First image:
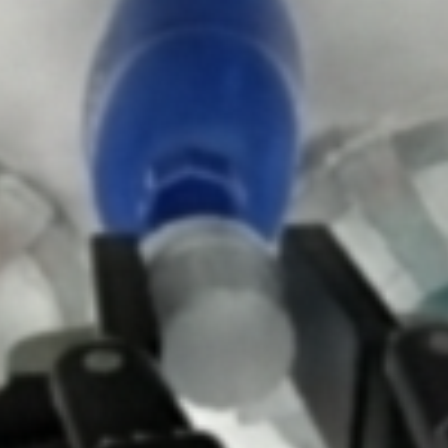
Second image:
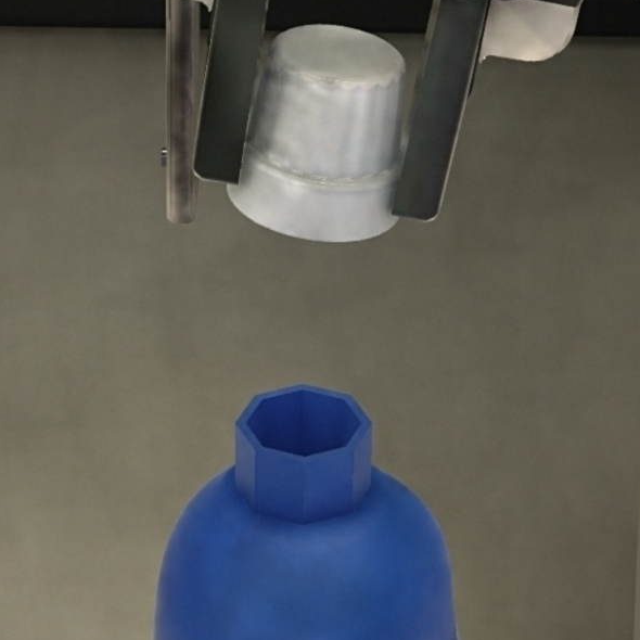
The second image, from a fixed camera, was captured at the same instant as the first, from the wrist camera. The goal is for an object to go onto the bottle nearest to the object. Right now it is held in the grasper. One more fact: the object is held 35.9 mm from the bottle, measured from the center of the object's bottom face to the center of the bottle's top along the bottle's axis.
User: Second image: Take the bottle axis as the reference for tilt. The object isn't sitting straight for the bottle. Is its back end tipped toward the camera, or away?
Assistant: Away
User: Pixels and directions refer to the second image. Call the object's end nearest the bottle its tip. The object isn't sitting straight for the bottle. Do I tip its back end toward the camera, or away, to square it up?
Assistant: Toward
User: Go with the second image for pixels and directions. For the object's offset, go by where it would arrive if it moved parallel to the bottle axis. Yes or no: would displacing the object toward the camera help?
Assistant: Yes
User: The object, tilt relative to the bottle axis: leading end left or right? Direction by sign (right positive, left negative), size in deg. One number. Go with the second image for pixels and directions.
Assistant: -9
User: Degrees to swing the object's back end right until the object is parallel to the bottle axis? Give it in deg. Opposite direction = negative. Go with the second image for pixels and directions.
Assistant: -9
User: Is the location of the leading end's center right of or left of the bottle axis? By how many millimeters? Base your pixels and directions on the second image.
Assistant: Right, 1 mm
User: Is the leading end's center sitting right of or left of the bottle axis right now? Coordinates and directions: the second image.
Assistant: Right
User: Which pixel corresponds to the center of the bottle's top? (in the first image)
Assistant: (192, 216)
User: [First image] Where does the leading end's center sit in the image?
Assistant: (200, 289)
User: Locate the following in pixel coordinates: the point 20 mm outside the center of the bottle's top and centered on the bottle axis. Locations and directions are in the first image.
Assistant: (193, 261)
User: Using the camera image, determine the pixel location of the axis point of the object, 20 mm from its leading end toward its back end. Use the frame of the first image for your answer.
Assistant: (223, 341)
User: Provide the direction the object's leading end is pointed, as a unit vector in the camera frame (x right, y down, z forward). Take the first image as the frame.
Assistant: [-0.01, -0.32, 0.95]
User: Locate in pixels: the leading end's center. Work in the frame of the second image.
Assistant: (313, 201)
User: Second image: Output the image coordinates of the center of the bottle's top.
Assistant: (303, 422)
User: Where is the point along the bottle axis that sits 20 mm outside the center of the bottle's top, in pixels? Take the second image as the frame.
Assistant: (303, 306)
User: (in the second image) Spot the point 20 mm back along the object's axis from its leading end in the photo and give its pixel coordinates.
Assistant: (335, 75)
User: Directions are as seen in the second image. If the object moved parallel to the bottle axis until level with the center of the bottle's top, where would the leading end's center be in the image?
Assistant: (312, 411)
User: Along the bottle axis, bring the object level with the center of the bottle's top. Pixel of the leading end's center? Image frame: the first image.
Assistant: (199, 202)
